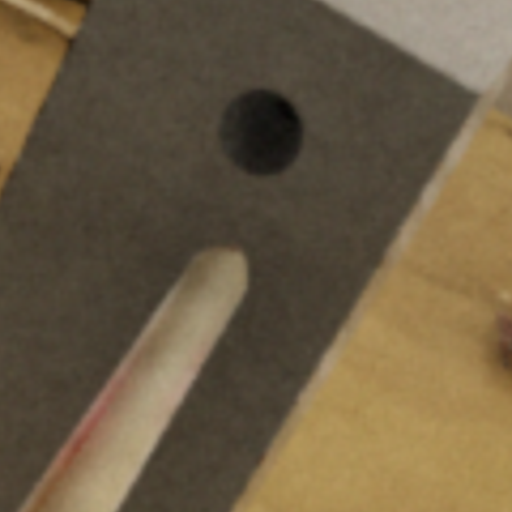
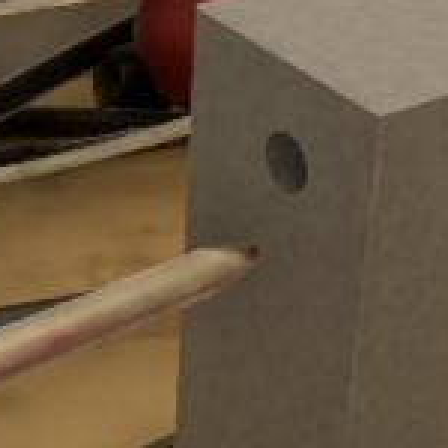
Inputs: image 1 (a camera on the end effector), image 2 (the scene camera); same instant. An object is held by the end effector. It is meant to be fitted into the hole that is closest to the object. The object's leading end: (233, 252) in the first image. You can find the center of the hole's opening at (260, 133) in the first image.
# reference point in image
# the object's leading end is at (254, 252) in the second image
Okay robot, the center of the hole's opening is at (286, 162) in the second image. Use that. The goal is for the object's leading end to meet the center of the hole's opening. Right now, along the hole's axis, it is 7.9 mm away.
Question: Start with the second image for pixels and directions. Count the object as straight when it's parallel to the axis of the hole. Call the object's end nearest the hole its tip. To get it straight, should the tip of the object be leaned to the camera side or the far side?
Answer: Lean it 5.7° to the camera side.

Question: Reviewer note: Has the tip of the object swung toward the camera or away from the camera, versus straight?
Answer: The tip has swung 5.7° away from the camera.

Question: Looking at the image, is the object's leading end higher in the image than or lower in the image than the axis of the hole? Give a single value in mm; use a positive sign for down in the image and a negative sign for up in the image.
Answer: 9
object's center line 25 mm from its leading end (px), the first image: (178, 339)
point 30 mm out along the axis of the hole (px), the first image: (163, 219)
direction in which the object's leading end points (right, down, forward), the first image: [0.26, -0.44, 0.86]
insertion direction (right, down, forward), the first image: [0.35, -0.42, 0.83]
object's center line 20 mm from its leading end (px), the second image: (131, 303)
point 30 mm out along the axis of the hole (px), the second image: (87, 230)
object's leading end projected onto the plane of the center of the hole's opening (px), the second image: (301, 234)
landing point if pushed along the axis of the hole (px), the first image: (256, 229)

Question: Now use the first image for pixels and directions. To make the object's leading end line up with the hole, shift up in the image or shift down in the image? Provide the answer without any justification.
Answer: up

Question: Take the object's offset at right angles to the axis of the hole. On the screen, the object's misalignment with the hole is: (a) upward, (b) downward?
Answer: (b) downward
